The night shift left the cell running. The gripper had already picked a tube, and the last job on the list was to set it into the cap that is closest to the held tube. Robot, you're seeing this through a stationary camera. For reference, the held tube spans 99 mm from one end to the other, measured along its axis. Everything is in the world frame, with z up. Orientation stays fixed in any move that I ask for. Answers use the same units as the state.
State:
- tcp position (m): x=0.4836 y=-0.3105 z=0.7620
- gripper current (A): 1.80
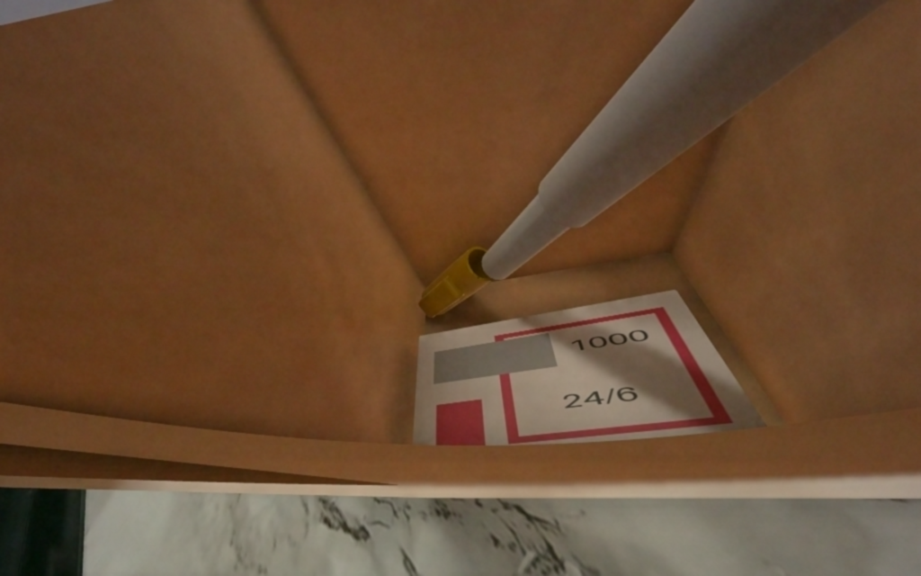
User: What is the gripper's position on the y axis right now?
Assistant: -0.3105 m
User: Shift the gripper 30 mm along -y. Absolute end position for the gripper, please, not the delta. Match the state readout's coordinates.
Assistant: x=0.4836 y=-0.3405 z=0.7620
